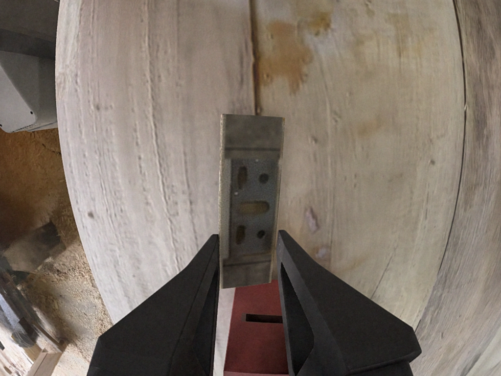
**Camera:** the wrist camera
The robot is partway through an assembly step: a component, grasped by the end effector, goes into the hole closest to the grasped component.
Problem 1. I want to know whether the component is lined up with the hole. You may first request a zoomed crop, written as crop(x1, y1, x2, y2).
crop(140, 60, 410, 330)
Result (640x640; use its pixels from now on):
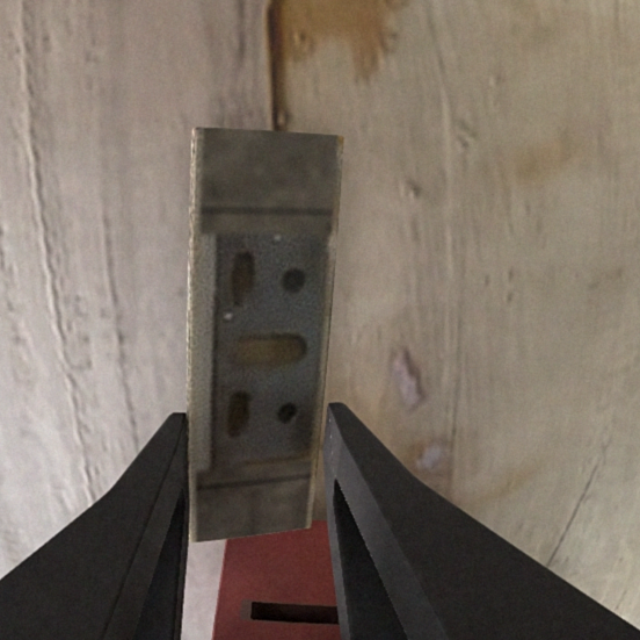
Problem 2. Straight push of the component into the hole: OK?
No. Roll the component 18.3 deg clockwise, as seen from its tail end. Shift the component 17.0 mm right and 7.2 mm closer to the camera. Then guide it straight in.
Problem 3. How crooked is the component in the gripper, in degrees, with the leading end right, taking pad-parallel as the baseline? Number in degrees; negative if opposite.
-2.7
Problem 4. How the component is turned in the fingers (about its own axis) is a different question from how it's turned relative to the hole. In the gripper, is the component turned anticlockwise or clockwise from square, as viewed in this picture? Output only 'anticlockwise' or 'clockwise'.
anticlockwise
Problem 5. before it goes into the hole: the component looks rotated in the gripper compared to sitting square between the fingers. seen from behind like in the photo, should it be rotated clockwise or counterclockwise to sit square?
clockwise
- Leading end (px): (250, 532)
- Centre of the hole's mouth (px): (318, 614)
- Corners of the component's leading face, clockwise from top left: (187, 535), (306, 520), (311, 528), (189, 544)
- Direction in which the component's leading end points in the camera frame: [-0.05, 0.97, 0.26]
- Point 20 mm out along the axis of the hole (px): (331, 546)
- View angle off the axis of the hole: 45.0 deg
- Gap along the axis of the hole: 15.6 mm
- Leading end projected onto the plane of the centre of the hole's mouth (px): (245, 584)
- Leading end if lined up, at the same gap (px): (328, 562)
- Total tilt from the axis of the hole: 1.8 deg
